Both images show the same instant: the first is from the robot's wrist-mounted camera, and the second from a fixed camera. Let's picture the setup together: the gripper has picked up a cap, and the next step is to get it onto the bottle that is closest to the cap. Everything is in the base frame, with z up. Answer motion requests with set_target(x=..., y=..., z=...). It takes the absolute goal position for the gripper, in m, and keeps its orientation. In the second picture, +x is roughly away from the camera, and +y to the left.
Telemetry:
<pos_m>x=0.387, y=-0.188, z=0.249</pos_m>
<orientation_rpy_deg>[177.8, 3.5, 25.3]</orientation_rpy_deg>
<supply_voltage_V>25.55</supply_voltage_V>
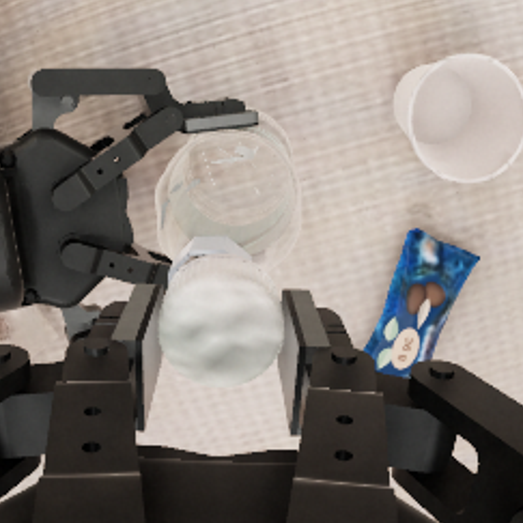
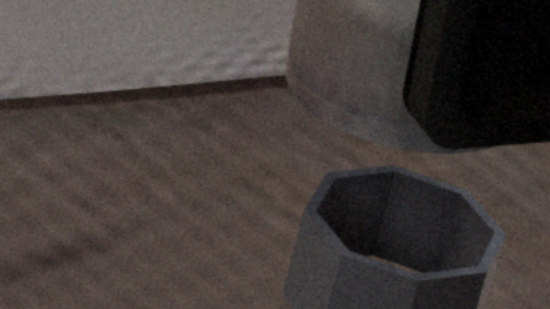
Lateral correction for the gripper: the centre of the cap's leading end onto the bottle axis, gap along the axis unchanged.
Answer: set_target(x=0.383, y=-0.191, z=0.249)
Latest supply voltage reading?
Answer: 25.55 V
